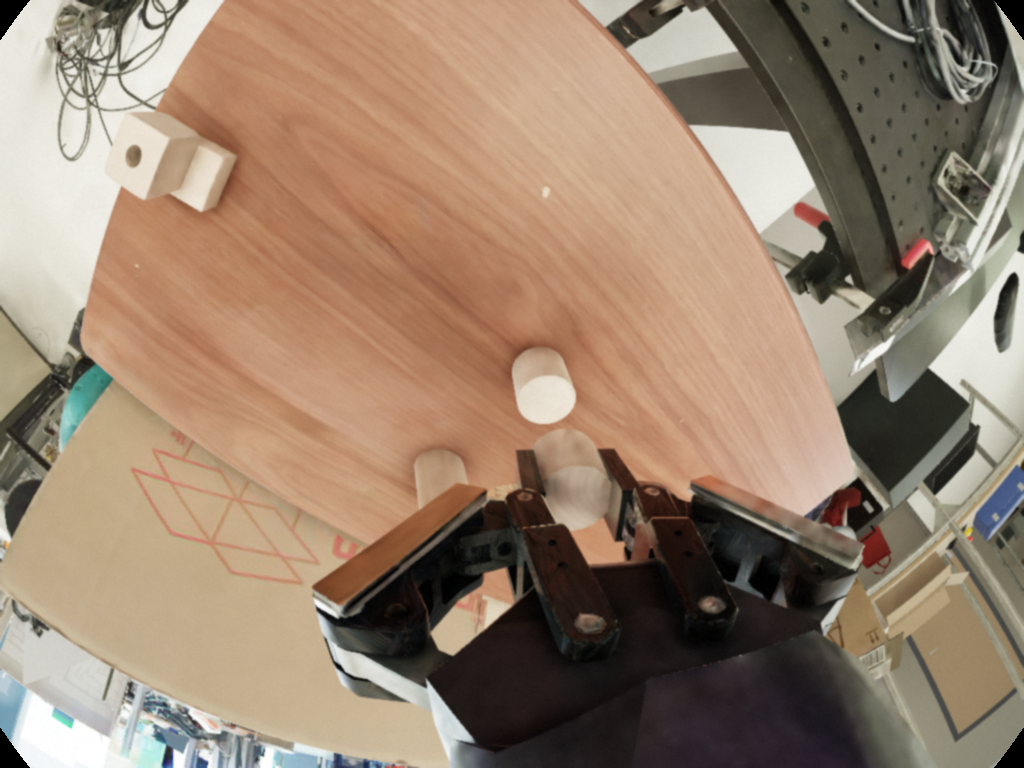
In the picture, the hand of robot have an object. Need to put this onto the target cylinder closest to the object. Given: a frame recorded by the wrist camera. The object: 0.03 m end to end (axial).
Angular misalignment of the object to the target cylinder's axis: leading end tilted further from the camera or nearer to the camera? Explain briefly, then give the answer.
If it were straight, the object would be seen about 45° from end-on
It's seen about 31° from end-on
Its back end leans 45 - 31 = 14° nearer to the camera, so its leading end points further from the camera
=> Further

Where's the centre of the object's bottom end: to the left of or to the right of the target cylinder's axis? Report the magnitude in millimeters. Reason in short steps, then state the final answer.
Leading end at [562, 459], target cylinder at [547, 401]
Gap along the axis ≈ 38.2 mm
Pushed straight on, it lands at [548, 405]
Its miss has a component of 0.2 px to the right
Scale that way ≈ 2.06 px/mm
Offset = 0.2 / 2.06 = 0.1 mm
=> 0.1 mm right

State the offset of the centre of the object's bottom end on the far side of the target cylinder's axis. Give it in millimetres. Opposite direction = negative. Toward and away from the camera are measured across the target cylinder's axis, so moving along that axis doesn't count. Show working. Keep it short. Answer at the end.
Leading end at [562, 459], target cylinder at [547, 401]
Gap along the axis ≈ 38.2 mm
Pushed straight on, it lands at [548, 405]
Its miss has a component of 5.0 px further from the camera
Scale that way ≈ 1.65 px/mm
Offset = 5.0 / 1.65 = 3.0 mm
=> +3.0
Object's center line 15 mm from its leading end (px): [568, 477]
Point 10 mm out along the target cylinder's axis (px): [550, 413]
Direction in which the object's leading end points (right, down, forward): [-0.05, -0.32, 0.94]
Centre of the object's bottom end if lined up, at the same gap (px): [561, 454]
